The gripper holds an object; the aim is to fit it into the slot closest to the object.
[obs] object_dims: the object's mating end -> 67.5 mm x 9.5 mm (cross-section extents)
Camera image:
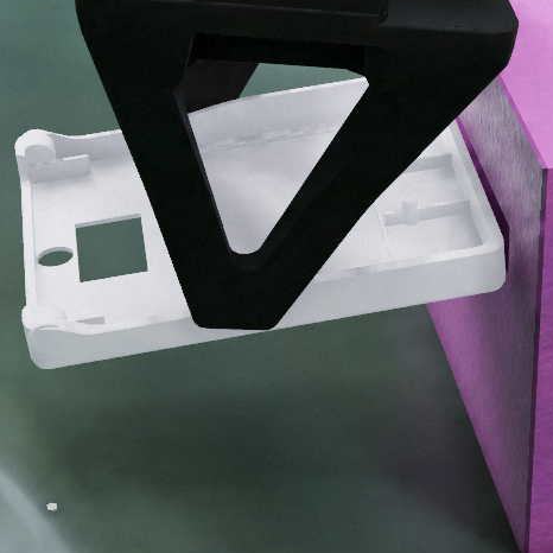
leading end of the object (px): (469, 170)
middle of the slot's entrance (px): (466, 155)
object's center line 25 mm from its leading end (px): (343, 191)
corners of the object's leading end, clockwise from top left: (434, 66), (506, 245), (509, 287), (437, 105)
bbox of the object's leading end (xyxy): [434, 66, 509, 287]
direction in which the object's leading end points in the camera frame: [0.98, -0.17, 0.10]
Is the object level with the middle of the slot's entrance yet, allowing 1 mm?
yes
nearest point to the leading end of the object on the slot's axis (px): (461, 155)
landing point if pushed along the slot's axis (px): (474, 169)
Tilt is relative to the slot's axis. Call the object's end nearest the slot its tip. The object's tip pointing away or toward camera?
toward
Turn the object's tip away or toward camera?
away
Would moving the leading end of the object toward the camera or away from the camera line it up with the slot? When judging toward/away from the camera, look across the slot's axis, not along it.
away
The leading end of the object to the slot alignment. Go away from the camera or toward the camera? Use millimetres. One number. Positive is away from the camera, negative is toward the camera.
6.2
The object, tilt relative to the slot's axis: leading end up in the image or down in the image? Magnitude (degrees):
3 degrees up
